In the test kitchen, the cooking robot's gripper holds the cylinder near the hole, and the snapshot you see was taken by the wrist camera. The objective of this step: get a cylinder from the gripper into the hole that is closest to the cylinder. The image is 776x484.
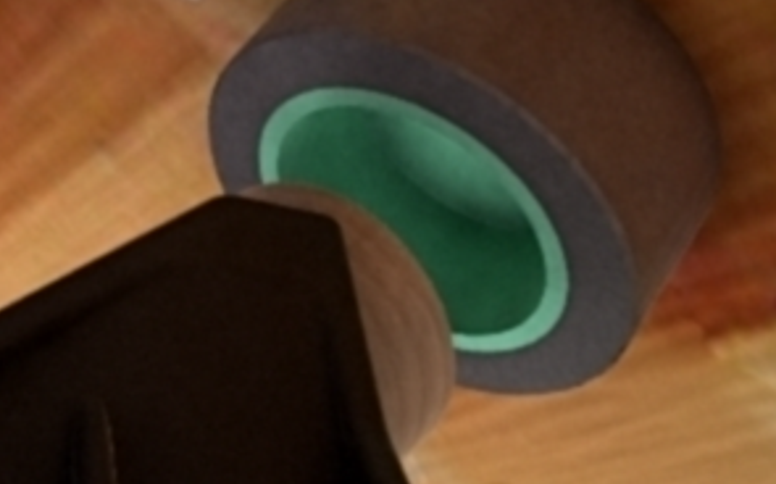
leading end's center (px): (324, 319)
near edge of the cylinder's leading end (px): (396, 233)
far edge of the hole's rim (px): (356, 290)
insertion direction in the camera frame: [0.58, -0.62, 0.53]
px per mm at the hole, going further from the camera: 5.4
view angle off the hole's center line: 54.5°
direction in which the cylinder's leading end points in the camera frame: [0.65, -0.38, 0.66]
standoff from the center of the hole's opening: 17.8 mm
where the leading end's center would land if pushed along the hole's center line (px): (410, 204)
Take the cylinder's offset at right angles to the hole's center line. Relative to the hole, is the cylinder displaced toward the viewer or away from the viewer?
Toward the viewer
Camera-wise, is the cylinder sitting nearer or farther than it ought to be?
nearer
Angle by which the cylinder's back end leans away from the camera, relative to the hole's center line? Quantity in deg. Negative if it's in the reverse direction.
-12.6
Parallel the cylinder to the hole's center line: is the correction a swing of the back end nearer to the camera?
no
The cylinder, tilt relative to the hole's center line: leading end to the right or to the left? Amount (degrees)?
right, 10.4°
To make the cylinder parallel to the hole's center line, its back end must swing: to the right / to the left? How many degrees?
right, 10.4°
